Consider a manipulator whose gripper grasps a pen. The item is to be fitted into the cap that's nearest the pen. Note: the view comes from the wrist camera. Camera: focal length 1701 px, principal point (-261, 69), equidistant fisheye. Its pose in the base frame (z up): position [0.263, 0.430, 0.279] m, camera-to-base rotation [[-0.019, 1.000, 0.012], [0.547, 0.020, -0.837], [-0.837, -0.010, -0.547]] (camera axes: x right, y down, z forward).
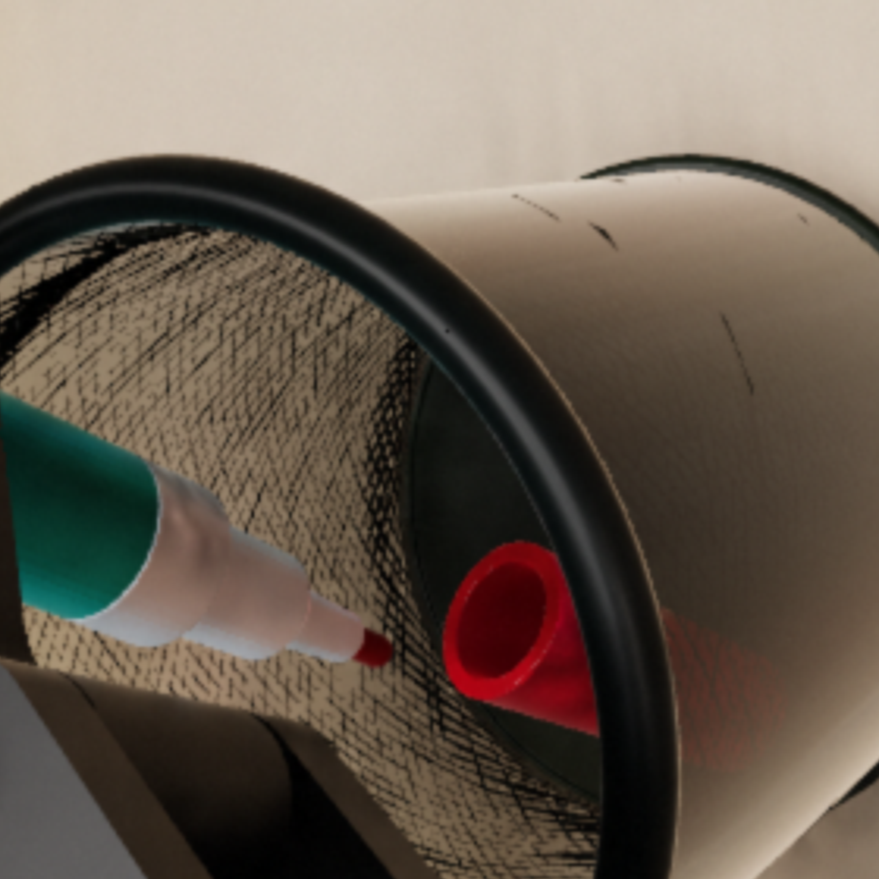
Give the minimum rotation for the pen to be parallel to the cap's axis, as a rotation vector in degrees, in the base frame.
[10, 0, 5]
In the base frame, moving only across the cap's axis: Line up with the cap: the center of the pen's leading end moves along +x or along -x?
-x
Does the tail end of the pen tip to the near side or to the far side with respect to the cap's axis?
near side
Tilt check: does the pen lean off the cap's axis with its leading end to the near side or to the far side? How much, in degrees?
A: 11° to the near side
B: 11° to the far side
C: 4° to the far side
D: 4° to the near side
B
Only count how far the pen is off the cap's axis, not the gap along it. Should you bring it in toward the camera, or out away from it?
In toward the camera
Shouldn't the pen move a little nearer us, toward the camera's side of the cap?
Yes
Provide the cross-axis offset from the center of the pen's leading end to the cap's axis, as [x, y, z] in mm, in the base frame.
[-7.5, 9.8, 0.1]
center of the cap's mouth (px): (499, 619)
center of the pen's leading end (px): (385, 654)
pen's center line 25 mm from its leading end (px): (232, 592)
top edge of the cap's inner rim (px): (522, 561)
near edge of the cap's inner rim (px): (538, 632)
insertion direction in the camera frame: [0.88, 0.43, 0.20]
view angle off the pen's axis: 40°
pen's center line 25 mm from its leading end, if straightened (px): (201, 584)
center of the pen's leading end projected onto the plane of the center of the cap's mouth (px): (414, 665)
